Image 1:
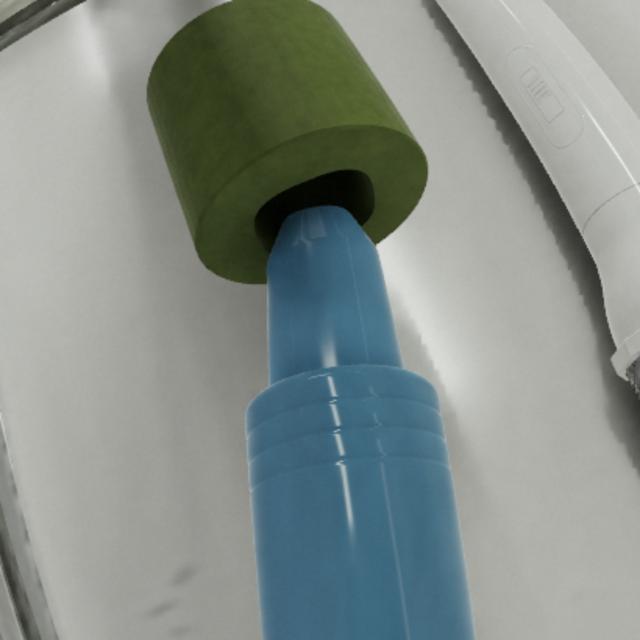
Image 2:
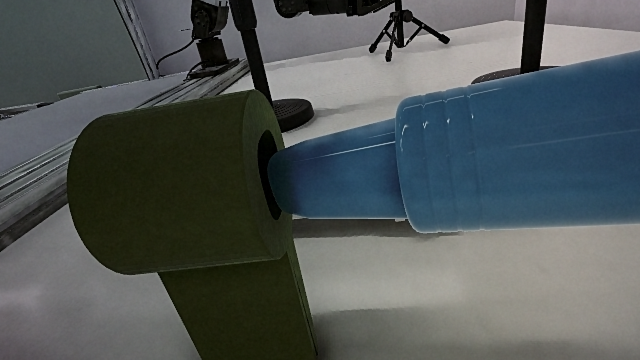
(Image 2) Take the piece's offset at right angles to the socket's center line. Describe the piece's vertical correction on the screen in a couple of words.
Move it up
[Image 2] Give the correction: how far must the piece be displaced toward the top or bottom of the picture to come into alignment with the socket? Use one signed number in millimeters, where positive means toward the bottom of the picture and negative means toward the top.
-2.5 mm
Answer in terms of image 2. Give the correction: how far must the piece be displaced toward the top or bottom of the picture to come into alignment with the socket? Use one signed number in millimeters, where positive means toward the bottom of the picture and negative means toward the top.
-2.5 mm
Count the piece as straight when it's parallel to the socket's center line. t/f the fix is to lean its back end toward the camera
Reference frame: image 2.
false
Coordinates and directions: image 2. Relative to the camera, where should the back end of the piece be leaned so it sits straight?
Away from the camera
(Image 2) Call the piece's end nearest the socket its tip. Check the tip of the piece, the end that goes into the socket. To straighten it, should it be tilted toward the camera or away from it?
Toward the camera
